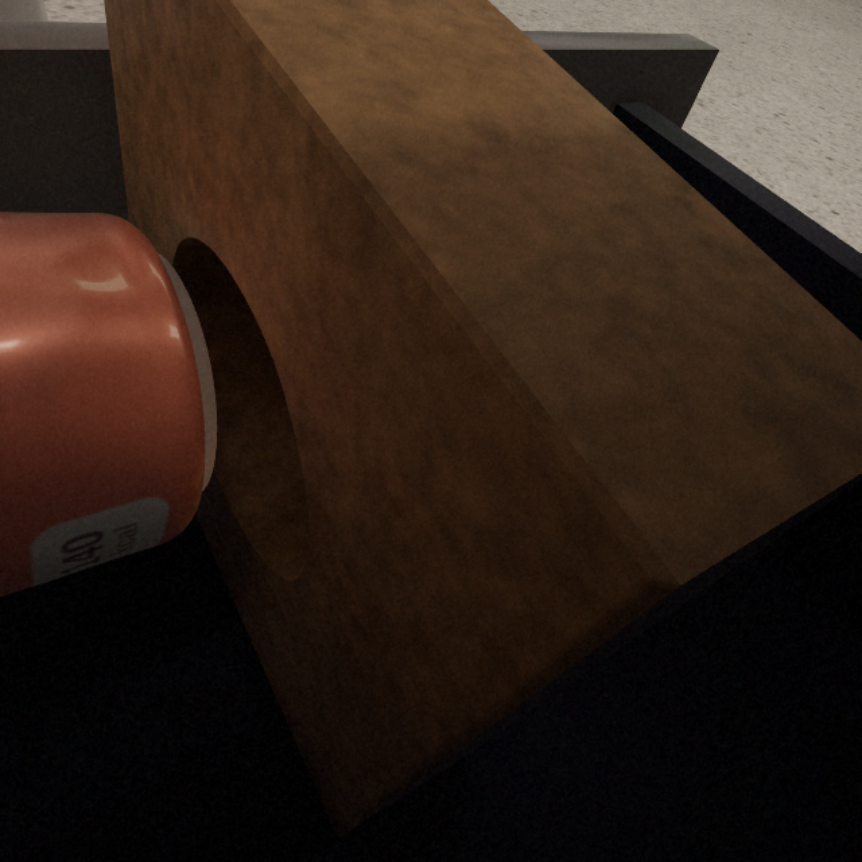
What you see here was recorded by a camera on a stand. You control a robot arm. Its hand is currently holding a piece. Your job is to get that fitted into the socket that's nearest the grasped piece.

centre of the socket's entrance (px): (231, 414)
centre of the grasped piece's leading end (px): (169, 376)
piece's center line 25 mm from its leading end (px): (34, 396)
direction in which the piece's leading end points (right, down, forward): [0.78, -0.20, 0.60]
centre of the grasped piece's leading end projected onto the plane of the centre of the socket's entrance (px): (204, 368)
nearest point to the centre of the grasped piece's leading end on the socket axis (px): (196, 424)
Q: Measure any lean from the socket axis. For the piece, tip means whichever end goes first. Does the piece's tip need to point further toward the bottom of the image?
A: No
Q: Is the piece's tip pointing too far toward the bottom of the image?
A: Yes
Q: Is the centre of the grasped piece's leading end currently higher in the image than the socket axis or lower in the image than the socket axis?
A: higher
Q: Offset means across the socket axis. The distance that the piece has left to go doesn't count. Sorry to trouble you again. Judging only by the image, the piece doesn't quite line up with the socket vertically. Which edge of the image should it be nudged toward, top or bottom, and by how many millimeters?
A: Bottom, 10.5 mm
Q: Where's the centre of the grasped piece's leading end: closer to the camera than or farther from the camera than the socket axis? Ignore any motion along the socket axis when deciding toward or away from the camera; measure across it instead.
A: farther
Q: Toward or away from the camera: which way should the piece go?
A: Toward the camera
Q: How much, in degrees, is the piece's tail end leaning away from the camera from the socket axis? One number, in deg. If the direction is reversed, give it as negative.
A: -7
